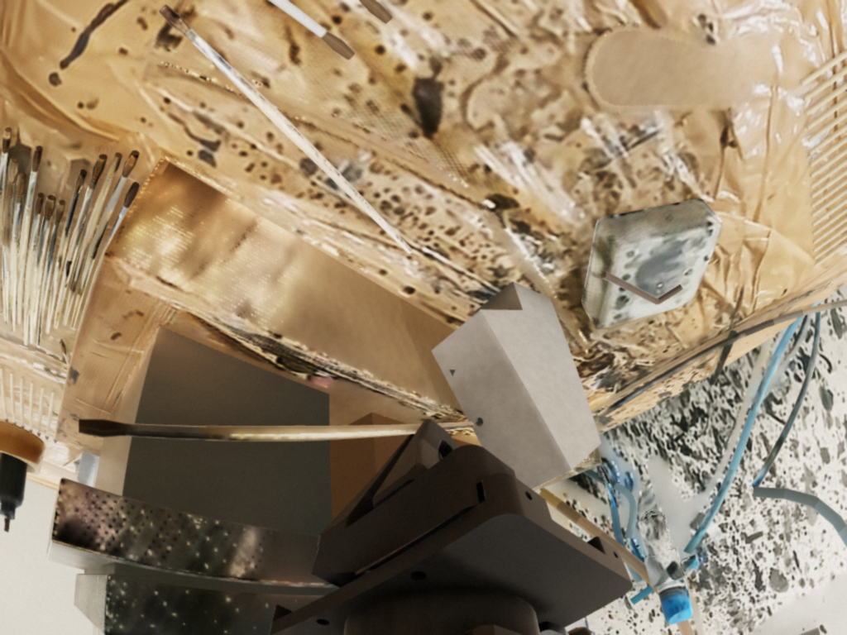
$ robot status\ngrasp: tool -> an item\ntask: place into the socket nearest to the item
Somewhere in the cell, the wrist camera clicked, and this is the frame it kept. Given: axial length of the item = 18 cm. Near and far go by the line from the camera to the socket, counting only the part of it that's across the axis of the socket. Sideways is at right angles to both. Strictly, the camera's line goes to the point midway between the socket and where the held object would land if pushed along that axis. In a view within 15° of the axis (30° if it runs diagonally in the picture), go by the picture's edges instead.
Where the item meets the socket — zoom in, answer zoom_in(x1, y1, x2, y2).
zoom_in(430, 370, 530, 470)
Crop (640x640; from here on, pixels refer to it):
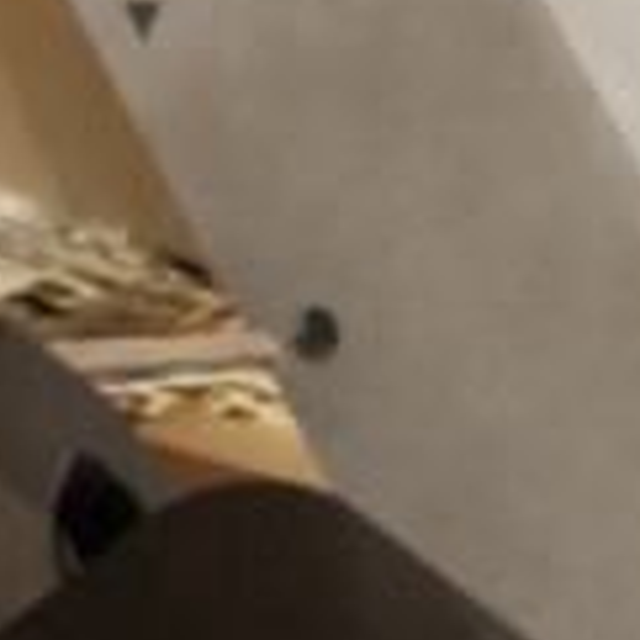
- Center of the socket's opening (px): (313, 334)
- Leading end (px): (270, 353)
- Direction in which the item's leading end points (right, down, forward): [0.71, 0.13, 0.69]
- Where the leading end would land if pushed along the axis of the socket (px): (318, 335)
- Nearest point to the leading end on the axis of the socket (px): (266, 352)
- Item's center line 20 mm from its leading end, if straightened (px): (126, 406)
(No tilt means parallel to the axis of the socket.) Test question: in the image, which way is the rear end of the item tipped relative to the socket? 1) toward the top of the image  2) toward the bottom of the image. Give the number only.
1
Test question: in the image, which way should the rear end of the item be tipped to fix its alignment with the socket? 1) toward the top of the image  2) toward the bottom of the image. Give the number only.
2
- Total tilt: 10°
